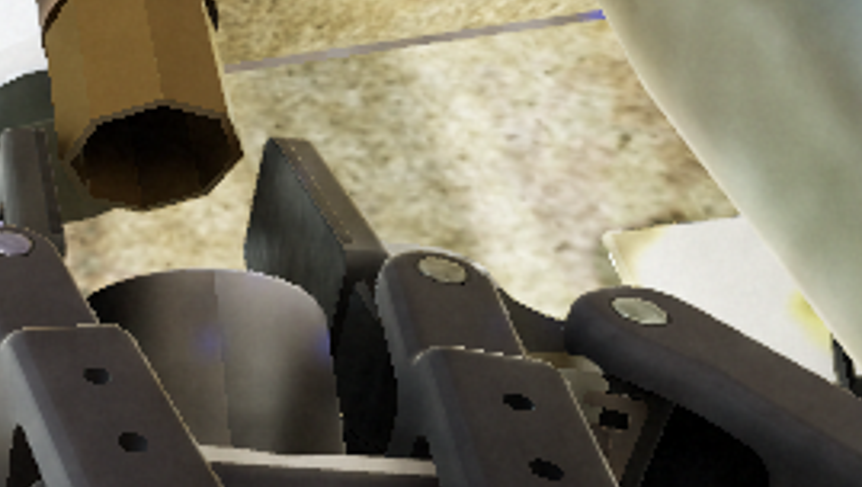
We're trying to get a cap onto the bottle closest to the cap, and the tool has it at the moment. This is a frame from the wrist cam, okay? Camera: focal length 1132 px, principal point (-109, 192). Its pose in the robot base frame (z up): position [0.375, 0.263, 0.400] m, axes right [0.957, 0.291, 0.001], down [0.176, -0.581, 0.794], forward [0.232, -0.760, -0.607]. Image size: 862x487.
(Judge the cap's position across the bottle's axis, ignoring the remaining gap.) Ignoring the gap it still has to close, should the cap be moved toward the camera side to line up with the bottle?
No

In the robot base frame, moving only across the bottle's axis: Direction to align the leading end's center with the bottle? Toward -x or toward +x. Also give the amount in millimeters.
+x, 1.3 mm

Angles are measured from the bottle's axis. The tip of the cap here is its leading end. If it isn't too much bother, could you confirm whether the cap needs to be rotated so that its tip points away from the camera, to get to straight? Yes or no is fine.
Yes

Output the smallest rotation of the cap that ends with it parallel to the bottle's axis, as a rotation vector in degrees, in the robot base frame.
[-7, 2, 0]

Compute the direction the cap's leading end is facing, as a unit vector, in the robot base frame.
[0.03, 0.12, -0.99]

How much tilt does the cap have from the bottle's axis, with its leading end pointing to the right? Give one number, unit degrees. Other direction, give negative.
5

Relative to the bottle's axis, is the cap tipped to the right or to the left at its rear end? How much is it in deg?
left, 5°
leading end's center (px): (190, 320)
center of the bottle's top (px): (152, 159)
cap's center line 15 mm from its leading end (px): (200, 439)
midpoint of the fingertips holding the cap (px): (144, 188)
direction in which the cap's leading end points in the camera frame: [0.06, -0.85, 0.52]
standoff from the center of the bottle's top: 28.8 mm
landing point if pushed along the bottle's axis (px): (156, 140)
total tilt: 7°
